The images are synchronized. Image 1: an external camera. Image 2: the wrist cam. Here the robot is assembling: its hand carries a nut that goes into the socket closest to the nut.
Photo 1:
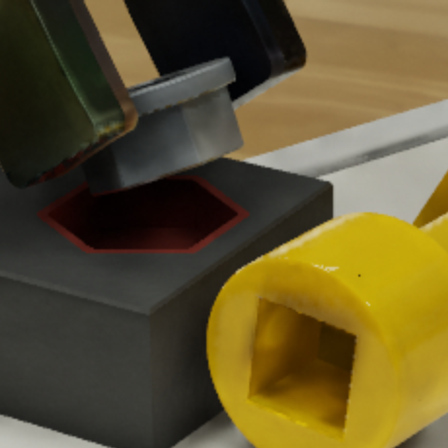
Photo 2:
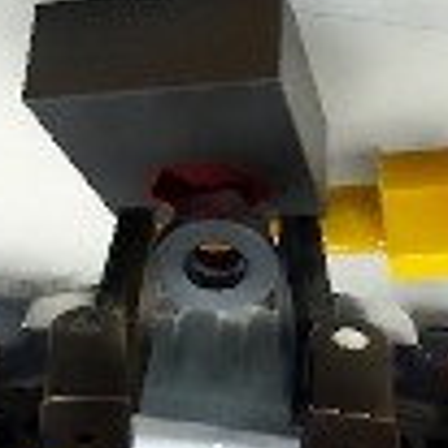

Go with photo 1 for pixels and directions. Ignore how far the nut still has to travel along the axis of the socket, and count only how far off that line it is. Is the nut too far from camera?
No

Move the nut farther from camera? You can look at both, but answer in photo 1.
Yes

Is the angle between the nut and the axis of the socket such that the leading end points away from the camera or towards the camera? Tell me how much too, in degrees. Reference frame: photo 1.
towards, 21.1 degrees

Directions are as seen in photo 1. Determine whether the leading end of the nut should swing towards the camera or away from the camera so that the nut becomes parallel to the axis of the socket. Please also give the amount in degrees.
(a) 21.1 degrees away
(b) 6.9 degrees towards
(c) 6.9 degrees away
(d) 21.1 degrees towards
a

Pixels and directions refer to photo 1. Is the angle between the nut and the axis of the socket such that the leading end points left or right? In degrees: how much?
right, 16.7 degrees

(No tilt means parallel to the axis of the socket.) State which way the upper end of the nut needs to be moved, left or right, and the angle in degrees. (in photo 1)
Right, 16.7 degrees
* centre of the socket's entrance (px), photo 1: (142, 214)
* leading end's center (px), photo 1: (168, 172)
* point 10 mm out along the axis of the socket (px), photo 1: (140, 144)
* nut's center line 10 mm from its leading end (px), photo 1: (144, 99)
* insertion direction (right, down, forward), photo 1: [0.06, 0.89, 0.45]
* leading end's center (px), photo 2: (216, 227)
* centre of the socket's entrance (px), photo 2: (207, 191)
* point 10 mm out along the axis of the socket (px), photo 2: (205, 238)
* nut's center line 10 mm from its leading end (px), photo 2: (215, 261)
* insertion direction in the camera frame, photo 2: [0.11, -0.90, 0.43]
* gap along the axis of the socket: 6.3 mm
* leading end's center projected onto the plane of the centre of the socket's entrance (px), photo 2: (217, 198)
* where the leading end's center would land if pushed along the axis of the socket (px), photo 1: (169, 216)
